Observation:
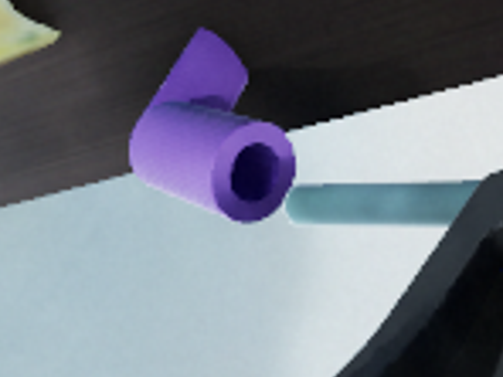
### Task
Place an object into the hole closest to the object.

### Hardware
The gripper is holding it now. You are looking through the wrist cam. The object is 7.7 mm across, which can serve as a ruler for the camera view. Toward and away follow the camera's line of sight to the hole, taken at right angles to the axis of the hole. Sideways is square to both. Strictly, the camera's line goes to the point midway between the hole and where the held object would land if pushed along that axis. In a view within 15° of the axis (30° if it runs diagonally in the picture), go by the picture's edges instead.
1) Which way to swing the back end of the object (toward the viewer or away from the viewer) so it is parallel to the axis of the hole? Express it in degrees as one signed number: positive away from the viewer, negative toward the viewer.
-6
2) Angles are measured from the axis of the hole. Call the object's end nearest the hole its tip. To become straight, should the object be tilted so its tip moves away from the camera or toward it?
It should be tilted so its tip moves away from the camera.
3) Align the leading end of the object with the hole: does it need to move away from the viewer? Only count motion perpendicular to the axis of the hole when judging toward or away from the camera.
no
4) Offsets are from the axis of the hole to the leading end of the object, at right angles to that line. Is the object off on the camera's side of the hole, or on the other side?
the other side
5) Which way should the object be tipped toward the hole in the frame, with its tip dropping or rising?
rising
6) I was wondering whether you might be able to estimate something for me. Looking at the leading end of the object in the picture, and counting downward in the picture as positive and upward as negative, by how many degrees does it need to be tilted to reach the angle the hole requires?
-12°
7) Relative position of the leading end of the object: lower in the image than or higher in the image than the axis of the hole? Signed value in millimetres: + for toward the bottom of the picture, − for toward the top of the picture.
+3
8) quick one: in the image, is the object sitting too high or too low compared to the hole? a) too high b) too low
b
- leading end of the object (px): [298, 204]
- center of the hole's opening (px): [255, 172]
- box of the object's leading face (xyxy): [283, 184, 312, 225]
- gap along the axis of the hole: 11 mm
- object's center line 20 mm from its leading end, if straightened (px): [357, 225]
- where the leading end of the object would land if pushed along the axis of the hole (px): [270, 194]
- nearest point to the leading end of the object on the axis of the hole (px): [282, 181]
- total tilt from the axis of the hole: 13°
